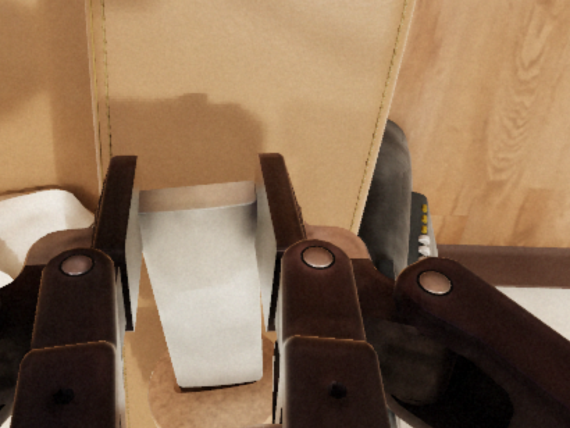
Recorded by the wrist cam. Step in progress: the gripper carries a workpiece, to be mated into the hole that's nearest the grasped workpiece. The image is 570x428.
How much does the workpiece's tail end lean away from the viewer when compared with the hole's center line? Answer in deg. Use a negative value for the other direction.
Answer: -13
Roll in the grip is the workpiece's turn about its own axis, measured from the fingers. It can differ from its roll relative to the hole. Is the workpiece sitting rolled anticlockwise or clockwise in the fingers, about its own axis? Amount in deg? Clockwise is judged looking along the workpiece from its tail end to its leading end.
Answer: Anticlockwise, 1 degree
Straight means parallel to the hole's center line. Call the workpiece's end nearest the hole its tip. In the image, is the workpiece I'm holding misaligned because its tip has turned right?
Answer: No
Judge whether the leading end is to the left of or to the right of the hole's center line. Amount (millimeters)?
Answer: Right, 1.7 mm
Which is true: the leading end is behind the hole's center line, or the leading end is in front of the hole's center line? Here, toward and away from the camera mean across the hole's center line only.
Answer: In front
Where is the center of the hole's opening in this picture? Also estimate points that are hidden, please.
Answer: [215, 378]
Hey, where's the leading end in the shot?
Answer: [219, 375]
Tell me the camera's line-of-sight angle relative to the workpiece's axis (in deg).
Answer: 25 degrees
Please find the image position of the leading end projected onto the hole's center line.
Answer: [212, 370]
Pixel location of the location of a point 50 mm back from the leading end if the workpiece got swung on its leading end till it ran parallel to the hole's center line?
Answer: [186, 268]
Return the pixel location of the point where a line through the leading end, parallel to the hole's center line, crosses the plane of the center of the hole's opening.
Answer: [222, 383]
